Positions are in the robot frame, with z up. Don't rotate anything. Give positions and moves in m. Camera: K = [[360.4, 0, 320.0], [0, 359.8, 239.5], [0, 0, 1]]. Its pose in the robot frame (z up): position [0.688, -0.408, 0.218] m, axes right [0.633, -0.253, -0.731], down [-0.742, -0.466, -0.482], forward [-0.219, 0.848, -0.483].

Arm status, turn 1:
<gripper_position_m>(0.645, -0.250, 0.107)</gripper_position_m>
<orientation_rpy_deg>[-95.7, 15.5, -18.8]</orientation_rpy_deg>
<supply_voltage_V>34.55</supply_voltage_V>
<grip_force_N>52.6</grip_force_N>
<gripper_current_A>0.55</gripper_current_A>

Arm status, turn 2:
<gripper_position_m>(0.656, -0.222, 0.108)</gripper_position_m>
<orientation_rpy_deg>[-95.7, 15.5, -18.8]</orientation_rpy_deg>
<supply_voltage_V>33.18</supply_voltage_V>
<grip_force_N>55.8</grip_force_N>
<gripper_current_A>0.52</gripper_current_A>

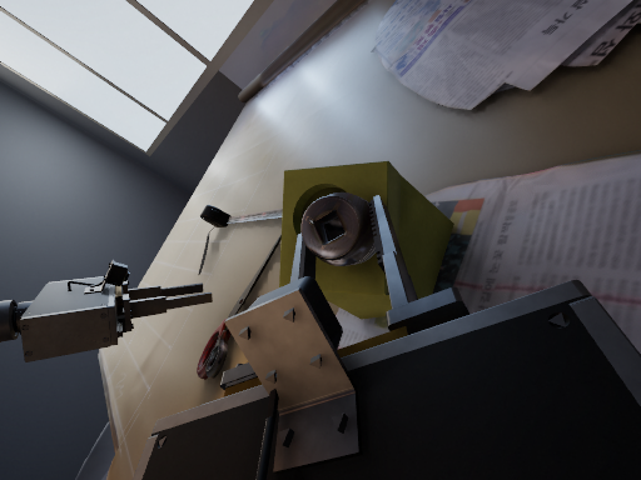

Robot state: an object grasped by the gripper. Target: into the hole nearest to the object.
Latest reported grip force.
55.8 N
